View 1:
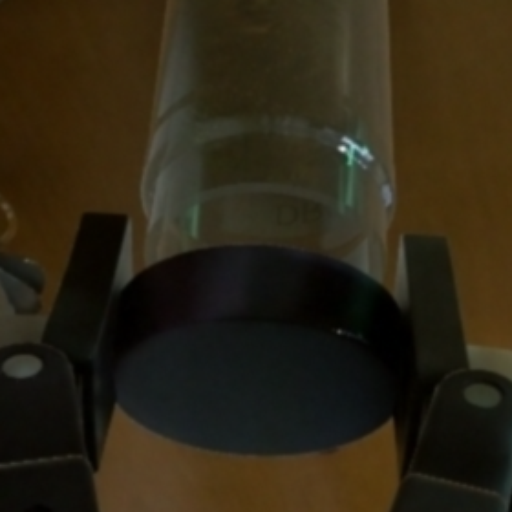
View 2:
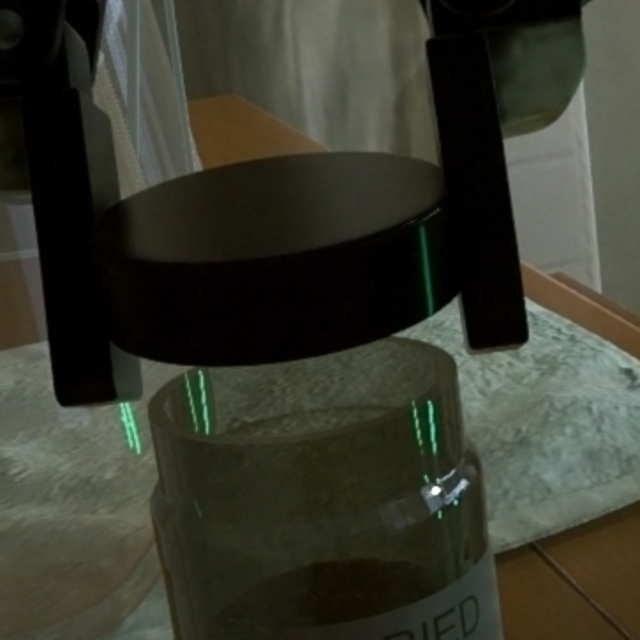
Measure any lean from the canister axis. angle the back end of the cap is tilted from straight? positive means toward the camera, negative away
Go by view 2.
+3°

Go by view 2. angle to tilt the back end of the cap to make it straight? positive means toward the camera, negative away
-3°

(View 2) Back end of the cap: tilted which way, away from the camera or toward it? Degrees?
Toward the camera, 3°
